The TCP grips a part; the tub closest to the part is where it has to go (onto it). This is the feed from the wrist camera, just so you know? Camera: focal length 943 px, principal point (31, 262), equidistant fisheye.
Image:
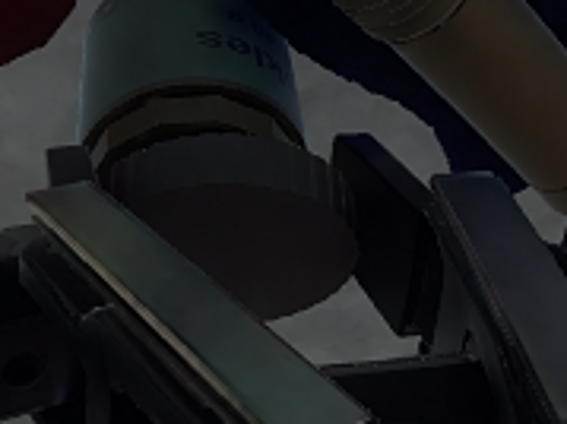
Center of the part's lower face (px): (219, 217)
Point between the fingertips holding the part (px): (208, 185)
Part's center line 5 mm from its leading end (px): (220, 240)
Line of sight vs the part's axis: 57 degrees
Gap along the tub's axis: 9.1 mm
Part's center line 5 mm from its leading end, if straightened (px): (221, 237)
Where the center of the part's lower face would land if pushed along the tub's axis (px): (217, 181)
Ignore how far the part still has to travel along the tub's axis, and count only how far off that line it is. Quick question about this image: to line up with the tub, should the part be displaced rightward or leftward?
It should be displaced leftward.
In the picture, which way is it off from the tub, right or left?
right
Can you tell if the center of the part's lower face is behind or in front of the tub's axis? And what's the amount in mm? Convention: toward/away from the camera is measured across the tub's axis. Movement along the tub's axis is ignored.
In front, 6.2 mm
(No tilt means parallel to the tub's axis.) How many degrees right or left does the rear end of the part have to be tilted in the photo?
2° right.
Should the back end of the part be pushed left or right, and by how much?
Right, 2°
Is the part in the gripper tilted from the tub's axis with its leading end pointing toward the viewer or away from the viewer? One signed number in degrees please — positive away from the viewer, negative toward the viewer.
-10
